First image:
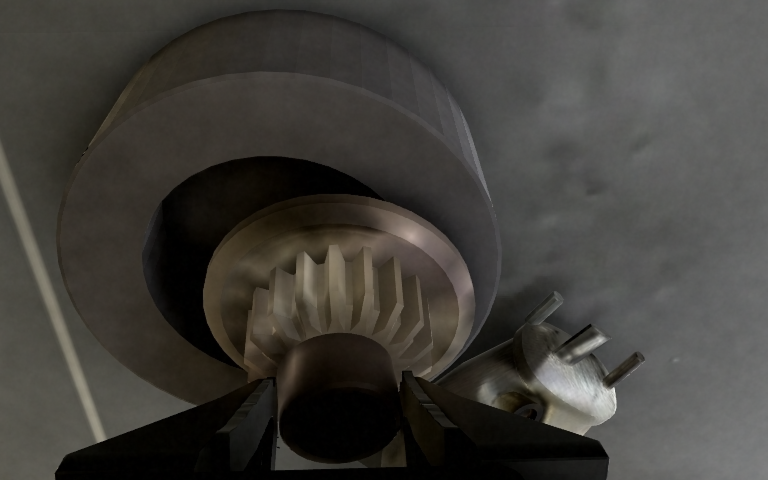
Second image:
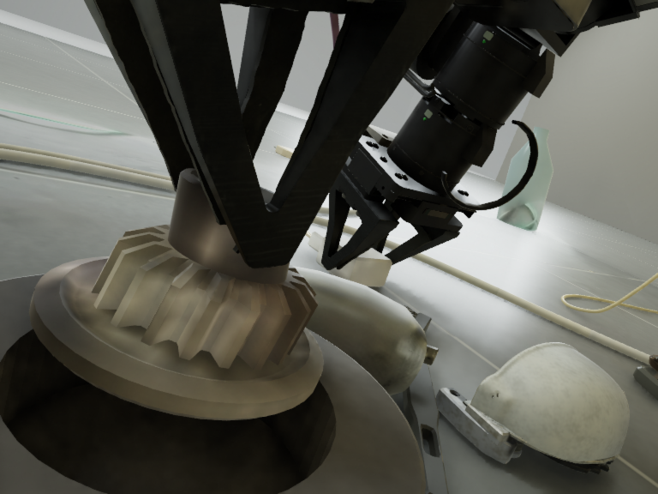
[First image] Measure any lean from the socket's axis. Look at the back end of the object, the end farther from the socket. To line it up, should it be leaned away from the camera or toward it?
Toward it
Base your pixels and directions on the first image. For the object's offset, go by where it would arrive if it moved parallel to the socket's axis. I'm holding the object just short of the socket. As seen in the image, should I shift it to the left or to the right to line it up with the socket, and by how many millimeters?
To the left, 17.3 mm
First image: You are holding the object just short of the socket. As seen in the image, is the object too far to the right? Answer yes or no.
Yes
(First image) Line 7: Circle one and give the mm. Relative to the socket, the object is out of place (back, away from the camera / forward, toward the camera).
Back, away from the camera, 3.6 mm
